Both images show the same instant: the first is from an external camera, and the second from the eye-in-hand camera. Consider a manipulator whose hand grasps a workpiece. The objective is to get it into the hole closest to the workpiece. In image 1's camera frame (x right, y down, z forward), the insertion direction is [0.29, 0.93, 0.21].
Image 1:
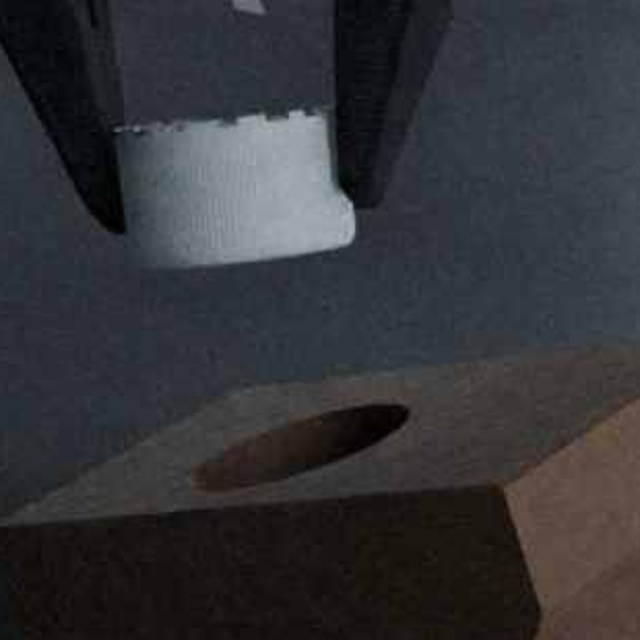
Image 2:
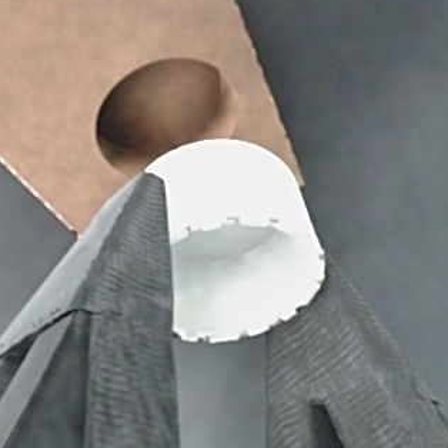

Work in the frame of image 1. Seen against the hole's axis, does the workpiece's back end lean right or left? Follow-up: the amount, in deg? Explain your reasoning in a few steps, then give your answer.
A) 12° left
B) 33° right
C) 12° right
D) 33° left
Leading end at (244, 255)
10 mm back along its center line: (235, 179)
If it were straight, that would be at (220, 183)
The difference has a component of 15.4 px right
At about 7.64 px/mm, that's 15.4 / 7.64 = 2.0 mm
Its back end leans asin(2.0 / 10) = 12° that way, so its leading end points left
Answer: C
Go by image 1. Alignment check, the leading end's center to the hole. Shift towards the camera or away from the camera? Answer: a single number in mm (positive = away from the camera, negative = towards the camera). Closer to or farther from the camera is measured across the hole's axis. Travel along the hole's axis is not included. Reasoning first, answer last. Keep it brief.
Image 1: leading end at (244, 255), hole at (299, 446)
Image 2: leading end at (213, 203), hole at (169, 123)
Let g be the gap along the axis, d the offset away from image 1's camera, and s the offset to the right in image 1
s ≈ 0.9 mm
In image 1 it looks 26.2 mm out along the axis: 0.98 g + 0.22 d = 26.2
In image 2 it looks 0.5 mm across the axis (right is positive): -0.67 d - 0.75 s = 0.5
Solving: g = 27.1 mm, d = -1.8 mm
Answer: 1.8
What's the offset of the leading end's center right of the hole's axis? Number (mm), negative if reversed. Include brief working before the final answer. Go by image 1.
Leading end at (244, 255), hole at (299, 446)
Gap along the axis ≈ 27.2 mm
Pushed straight in, it lands at (306, 446)
Its miss has a component of 6.6 px right
Scale that way ≈ 7.47 px/mm
Offset = 6.6 / 7.47 = 0.9 mm
Answer: 0.9
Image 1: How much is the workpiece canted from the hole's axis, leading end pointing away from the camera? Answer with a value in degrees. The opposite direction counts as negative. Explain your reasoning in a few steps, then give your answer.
Leading end at (244, 255)
10 mm back along its center line: (235, 179)
If it were straight, that would be at (220, 183)
The difference has a component of 0.8 px away from the camera
At about 0.96 px/mm, that's 0.8 / 0.96 = 0.8 mm
Its back end leans asin(0.8 / 10) = 5° that way, so its leading end points towards the camera
Answer: -5
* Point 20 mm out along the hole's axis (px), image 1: (253, 306)
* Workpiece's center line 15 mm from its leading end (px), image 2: (225, 270)
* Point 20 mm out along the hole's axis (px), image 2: (200, 184)
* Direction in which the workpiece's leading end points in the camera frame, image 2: [-0.17, -0.68, 0.71]
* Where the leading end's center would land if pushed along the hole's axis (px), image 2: (168, 116)
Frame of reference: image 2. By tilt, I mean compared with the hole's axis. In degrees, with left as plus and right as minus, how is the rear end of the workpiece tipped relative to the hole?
+12°
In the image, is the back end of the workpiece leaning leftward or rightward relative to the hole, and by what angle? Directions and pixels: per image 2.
Leftward, 12°
